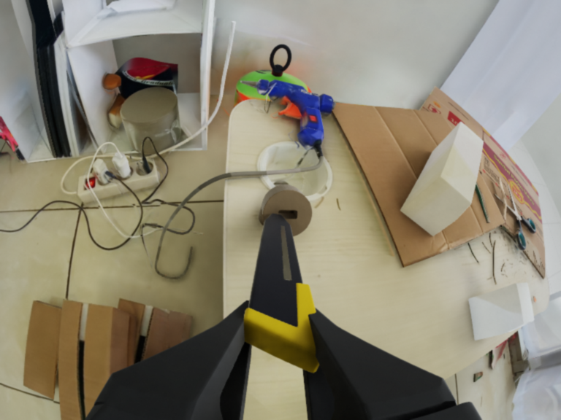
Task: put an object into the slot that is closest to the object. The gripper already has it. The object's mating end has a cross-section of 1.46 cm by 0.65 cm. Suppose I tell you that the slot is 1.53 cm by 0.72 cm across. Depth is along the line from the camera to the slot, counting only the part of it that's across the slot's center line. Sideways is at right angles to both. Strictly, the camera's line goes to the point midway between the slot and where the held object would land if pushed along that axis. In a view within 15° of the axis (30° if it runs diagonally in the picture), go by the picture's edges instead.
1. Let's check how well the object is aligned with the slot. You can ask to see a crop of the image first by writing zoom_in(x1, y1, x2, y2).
zoom_in(220, 170, 320, 270)
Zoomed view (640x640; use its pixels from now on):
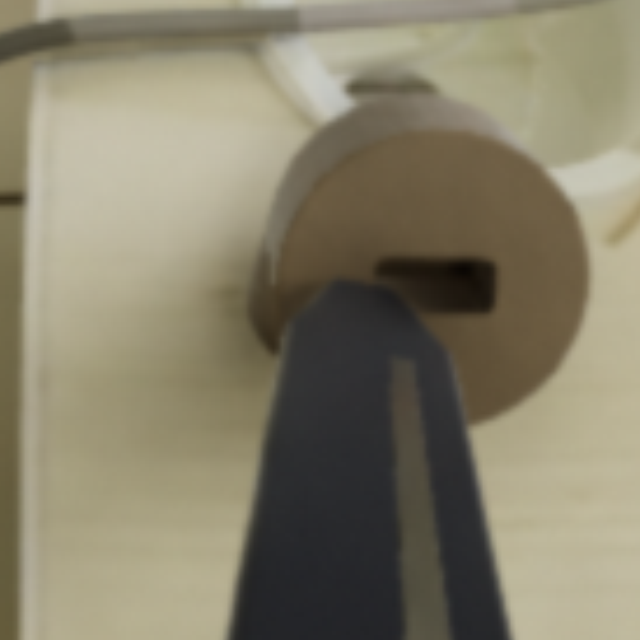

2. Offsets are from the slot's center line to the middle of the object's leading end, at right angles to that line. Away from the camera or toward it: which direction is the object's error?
Toward the camera.

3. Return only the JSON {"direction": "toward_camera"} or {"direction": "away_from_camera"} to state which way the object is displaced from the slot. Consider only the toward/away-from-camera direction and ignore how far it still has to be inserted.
{"direction": "toward_camera"}

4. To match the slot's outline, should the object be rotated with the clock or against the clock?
against

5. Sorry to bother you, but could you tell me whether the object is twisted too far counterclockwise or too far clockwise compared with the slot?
Clockwise

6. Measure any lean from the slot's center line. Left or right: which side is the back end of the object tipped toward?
Left

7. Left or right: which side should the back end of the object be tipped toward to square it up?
Right
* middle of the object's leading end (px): [362, 292]
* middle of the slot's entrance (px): [435, 286]
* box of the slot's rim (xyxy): [373, 258, 497, 314]
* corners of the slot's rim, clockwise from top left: [375, 258], [497, 259], [494, 314], [373, 313]
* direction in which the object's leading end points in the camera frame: [-0.02, -0.30, 0.95]
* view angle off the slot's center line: 19°
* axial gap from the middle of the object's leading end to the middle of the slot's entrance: 0.21 cm
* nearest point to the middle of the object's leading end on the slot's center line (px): [437, 291]
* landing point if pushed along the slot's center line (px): [361, 287]
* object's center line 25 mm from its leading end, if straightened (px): [384, 361]
